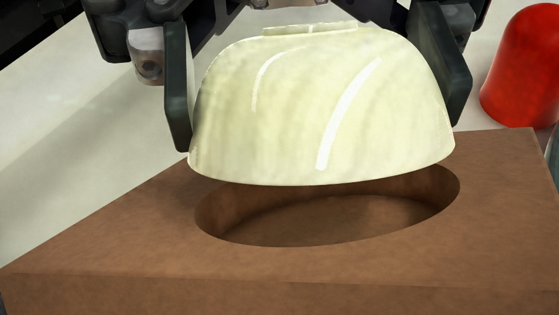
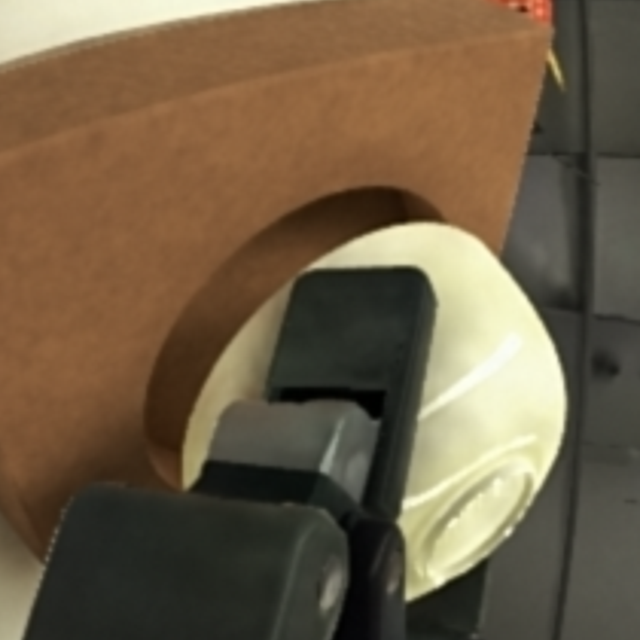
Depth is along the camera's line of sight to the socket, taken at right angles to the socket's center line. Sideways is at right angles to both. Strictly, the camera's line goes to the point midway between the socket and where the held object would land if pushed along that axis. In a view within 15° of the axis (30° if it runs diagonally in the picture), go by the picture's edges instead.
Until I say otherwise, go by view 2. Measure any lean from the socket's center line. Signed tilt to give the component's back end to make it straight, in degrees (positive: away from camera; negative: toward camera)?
+4°

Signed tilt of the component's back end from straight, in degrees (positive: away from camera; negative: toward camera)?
-4°

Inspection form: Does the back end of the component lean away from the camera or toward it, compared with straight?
The back end leans 4° toward the camera.
